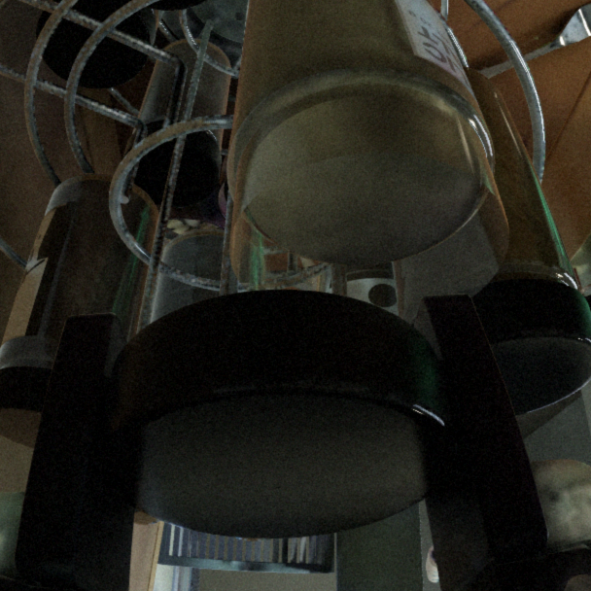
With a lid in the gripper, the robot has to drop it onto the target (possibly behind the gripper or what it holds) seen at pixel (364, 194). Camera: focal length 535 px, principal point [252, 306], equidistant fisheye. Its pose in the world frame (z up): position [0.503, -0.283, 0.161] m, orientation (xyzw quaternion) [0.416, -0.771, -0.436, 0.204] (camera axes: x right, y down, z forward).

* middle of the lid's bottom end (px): [276, 403]
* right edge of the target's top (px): [479, 192]
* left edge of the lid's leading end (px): [118, 411]
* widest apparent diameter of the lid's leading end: 330 px
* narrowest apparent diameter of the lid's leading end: 184 px
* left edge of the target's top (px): [244, 199]
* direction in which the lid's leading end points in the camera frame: [0.00, -0.74, 0.67]
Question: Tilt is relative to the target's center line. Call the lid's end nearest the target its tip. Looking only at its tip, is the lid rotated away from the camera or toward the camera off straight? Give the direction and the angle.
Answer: Away from the camera, 10°
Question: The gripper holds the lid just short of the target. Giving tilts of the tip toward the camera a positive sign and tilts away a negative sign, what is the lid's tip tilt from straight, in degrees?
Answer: -10°
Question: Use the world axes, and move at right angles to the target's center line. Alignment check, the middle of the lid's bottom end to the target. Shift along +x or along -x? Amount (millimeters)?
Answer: +x, 0.1 mm
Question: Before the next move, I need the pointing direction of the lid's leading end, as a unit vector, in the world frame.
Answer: [-0.12, 0.14, -0.98]
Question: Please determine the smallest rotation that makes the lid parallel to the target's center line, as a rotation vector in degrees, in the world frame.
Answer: [-8, -7, 0]
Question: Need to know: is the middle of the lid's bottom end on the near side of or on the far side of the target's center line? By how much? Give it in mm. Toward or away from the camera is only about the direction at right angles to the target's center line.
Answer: far side, 7.3 mm
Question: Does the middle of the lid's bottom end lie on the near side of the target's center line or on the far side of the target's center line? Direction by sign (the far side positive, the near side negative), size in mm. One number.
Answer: +7.3
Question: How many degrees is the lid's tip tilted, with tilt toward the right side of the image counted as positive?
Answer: -4°
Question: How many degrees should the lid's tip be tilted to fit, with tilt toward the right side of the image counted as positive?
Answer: 4°
